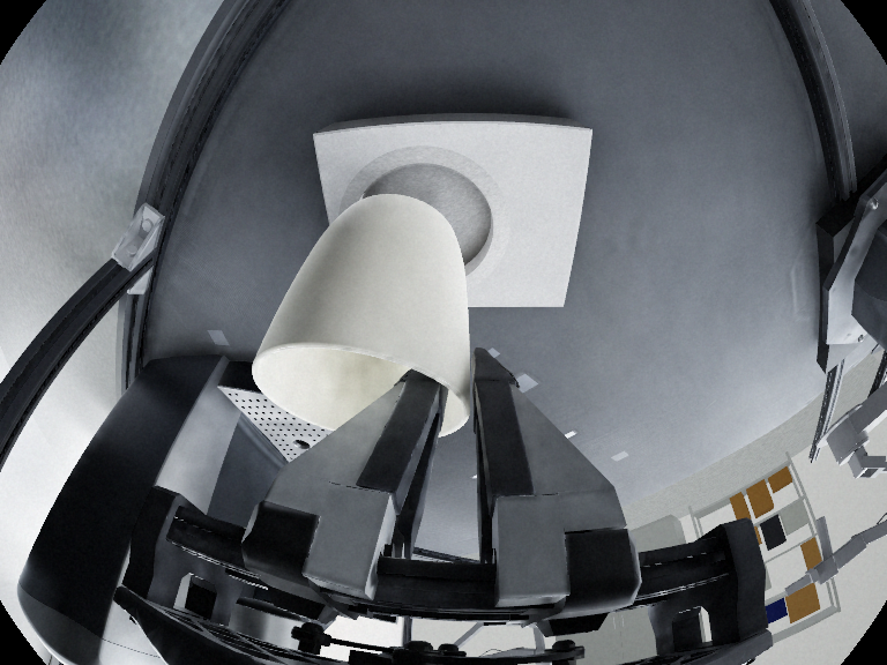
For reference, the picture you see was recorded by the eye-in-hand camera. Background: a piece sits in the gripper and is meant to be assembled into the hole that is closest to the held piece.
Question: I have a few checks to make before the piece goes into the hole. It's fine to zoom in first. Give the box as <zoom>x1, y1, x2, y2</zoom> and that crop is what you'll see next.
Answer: <zoom>240, 80, 620, 460</zoom>
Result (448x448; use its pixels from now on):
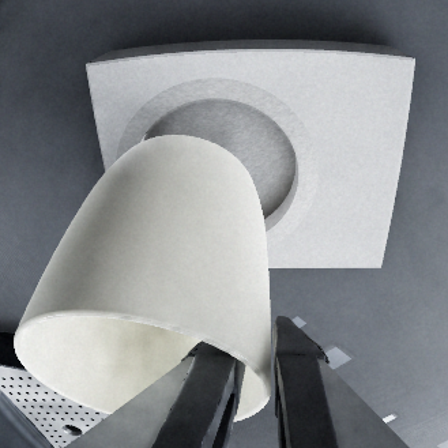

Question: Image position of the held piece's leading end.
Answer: (183, 191)

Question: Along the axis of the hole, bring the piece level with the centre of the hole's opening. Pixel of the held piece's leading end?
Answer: (185, 184)

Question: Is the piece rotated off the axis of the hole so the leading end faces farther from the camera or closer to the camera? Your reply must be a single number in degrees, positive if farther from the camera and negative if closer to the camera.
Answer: -13.8

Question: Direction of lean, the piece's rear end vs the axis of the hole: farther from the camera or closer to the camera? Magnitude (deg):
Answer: farther, 13.8 deg

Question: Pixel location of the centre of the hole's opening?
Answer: (215, 178)

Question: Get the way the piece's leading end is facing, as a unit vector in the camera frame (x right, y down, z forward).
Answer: [0.08, -0.82, 0.57]

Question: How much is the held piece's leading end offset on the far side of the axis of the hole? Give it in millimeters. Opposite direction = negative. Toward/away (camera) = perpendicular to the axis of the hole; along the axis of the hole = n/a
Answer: 6

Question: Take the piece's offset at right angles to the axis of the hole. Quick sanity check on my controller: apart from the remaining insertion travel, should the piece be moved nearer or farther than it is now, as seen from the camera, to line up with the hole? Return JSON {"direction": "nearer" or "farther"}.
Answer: {"direction": "nearer"}

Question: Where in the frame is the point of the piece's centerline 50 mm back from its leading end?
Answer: (160, 286)

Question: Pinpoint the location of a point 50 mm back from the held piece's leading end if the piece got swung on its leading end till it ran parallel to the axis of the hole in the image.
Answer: (164, 262)

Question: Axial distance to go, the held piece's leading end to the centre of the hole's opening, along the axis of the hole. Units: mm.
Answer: 7 mm

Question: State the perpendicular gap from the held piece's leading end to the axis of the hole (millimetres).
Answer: 13 mm

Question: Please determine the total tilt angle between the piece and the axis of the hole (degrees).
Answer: 13.8 deg
